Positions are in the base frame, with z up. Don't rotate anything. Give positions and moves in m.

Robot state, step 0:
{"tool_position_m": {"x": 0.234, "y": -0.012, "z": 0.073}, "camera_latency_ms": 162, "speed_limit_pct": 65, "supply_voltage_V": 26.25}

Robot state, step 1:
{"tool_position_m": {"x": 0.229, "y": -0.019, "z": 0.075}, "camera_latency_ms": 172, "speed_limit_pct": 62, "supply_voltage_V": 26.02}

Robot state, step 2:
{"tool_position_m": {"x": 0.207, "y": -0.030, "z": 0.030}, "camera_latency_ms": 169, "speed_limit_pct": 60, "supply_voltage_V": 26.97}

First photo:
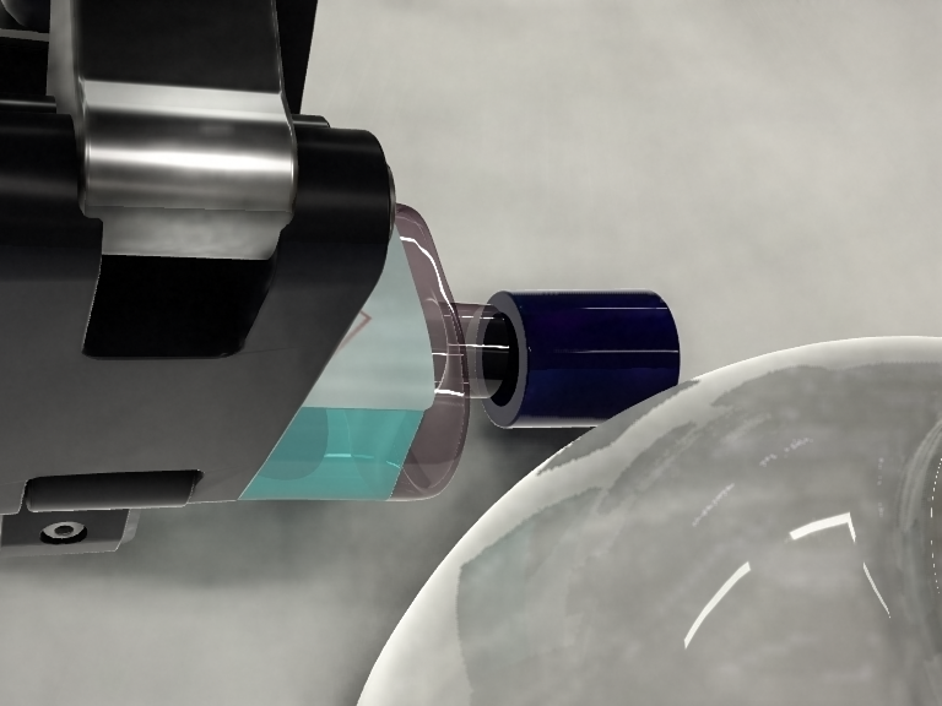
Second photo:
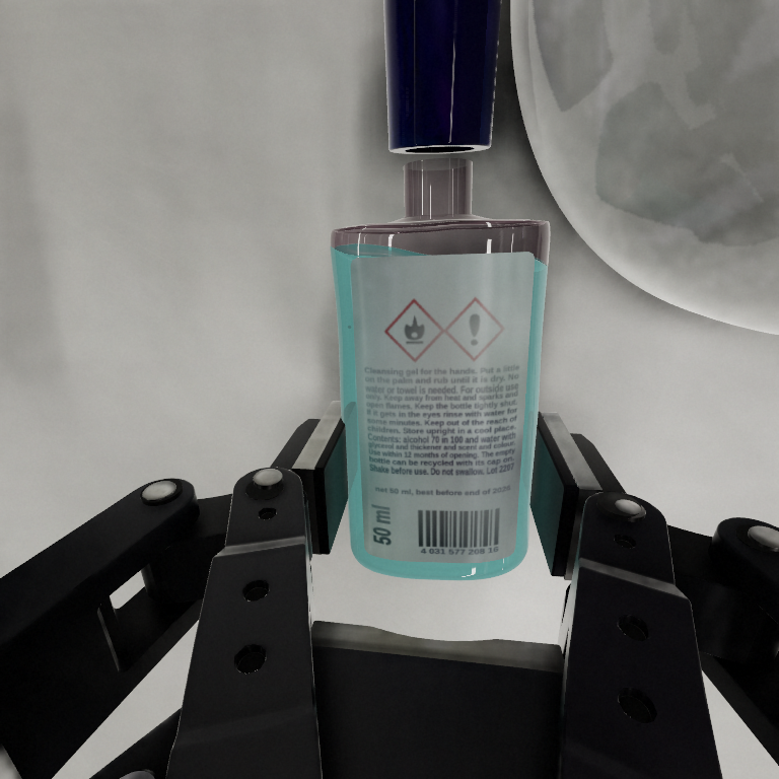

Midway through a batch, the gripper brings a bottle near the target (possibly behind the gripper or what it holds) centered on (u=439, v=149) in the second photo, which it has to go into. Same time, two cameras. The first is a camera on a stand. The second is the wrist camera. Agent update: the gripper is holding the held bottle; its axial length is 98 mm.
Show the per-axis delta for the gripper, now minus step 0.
{"x": -0.027, "y": -0.018, "z": -0.043}
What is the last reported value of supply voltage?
26.97 V
